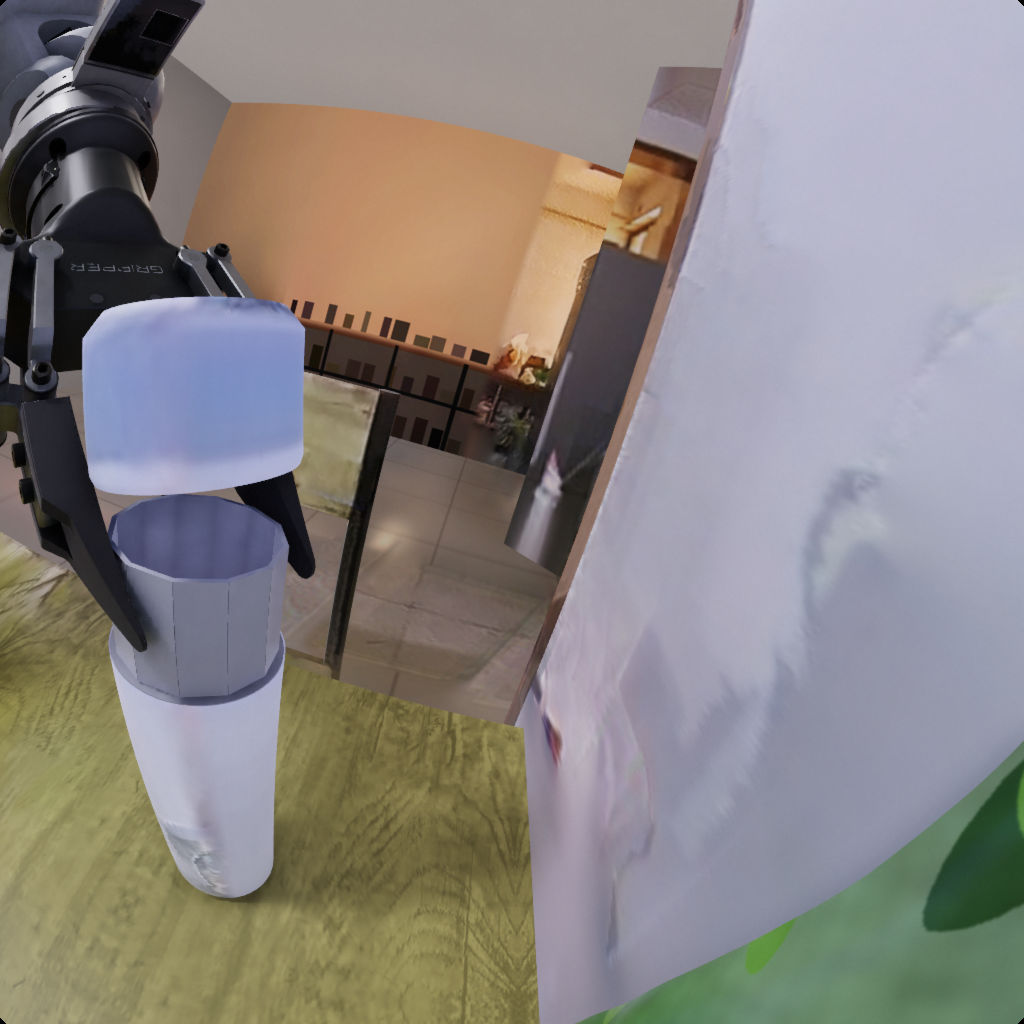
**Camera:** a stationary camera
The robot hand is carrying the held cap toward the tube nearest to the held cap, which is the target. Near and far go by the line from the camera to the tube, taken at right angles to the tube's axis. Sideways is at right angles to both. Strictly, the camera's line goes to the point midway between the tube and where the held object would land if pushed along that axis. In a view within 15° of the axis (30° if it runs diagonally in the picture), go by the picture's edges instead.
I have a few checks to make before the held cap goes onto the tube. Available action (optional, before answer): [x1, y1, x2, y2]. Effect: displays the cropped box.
[0, 270, 400, 670]
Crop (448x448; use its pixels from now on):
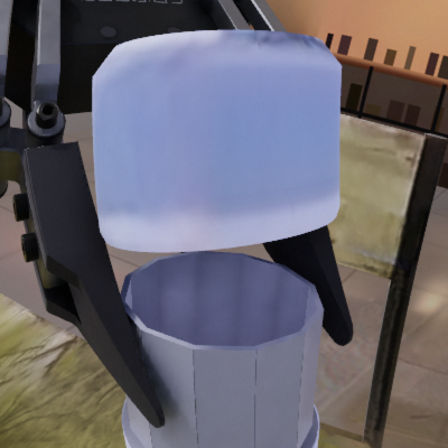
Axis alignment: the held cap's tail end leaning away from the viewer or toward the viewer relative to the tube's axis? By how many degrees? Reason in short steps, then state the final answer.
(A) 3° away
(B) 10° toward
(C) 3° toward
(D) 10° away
If it were straight, the held cap would be seen about 70° from end-on
It's seen about 80° from end-on
Its tail end leans 80 - 70 = 10° away from the viewer, so its bottom points toward the viewer
Answer: D
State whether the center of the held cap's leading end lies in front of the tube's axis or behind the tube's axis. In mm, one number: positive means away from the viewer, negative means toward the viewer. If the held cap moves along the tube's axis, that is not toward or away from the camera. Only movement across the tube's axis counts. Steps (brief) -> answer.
Bottom at x=219, y=220, tube at x=221, y=293
Gap along the axis ≈ 15.3 mm
Pushed straight on, it lands at x=215, y=289
Its miss has a component of 3.6 px away from the viewer
Scale that way ≈ 2.12 px/mm
Offset = 3.6 / 2.12 = 1.7 mm
Answer: 1.7
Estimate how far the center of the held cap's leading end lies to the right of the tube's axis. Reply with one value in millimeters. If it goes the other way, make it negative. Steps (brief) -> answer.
Bottom at x=219, y=220, tube at x=221, y=293
Gap along the axis ≈ 15.3 mm
Pushed straight on, it lands at x=215, y=289
Its miss has a component of 6.4 px to the left
Scale that way ≈ 4.45 px/mm
Offset = 6.4 / 4.45 = 1.4 mm
Answer: -1.4
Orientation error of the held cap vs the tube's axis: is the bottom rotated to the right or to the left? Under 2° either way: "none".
Right
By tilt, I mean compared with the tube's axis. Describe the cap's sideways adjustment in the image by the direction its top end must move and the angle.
Right, 10°
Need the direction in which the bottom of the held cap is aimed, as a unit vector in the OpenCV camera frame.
[-0.07, 0.96, 0.28]
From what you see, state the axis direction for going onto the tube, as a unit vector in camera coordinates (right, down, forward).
[-0.30, 0.91, 0.30]
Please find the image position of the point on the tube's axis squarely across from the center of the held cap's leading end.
x=226, y=224
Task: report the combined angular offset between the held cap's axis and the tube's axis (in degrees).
14°
